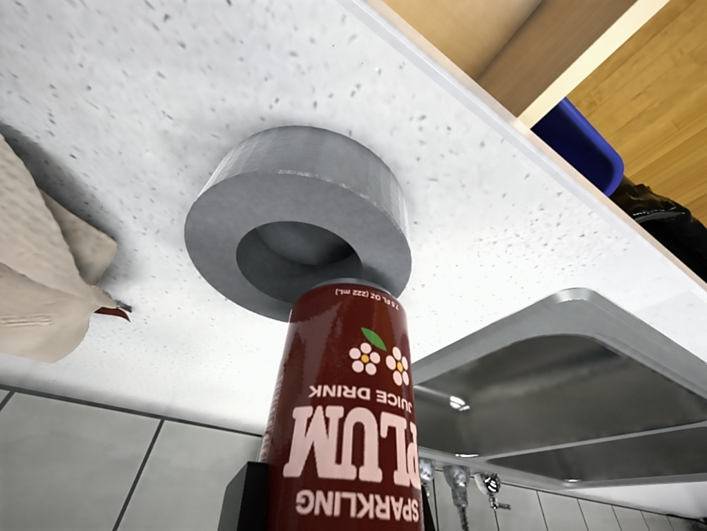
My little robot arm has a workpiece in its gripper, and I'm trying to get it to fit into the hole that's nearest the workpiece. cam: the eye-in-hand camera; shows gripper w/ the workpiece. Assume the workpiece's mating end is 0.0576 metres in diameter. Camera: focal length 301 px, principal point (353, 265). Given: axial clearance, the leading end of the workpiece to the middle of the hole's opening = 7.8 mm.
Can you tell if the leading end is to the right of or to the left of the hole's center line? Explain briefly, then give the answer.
Leading end at (350, 304), hole at (300, 269)
Gap along the axis ≈ 7.8 mm
Pushed straight in, it lands at (351, 292)
Its miss has a component of 53.6 px to the right
Scale that way ≈ 1.96 px/mm
Offset = 53.6 / 1.96 = 27.3 mm
Answer: Right
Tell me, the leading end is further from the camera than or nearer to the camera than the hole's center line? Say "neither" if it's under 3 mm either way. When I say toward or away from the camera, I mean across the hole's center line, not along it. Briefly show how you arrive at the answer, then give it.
Leading end at (350, 304), hole at (300, 269)
Gap along the axis ≈ 7.8 mm
Pushed straight in, it lands at (351, 292)
Its miss has a component of 15.2 px further from the camera
Scale that way ≈ 1.21 px/mm
Offset = 15.2 / 1.21 = 12.6 mm
Answer: Further
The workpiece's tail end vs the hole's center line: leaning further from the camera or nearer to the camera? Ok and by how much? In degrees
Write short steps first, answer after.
Leading end at (350, 304)
50 mm back along its center line: (342, 409)
If it were straight, that would be at (341, 407)
The difference has a component of 1.2 px further from the camera
At about 0.81 px/mm, that's 1.2 / 0.81 = 1.5 mm
Its tail end leans asin(1.5 / 50) = 2° that way, so its leading end points nearer to the camera
Answer: Further, 2 deg
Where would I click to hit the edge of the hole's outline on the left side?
(236, 260)
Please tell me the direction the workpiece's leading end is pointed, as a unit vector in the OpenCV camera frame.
[0.05, -0.76, 0.64]
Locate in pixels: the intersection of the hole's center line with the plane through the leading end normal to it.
(297, 282)
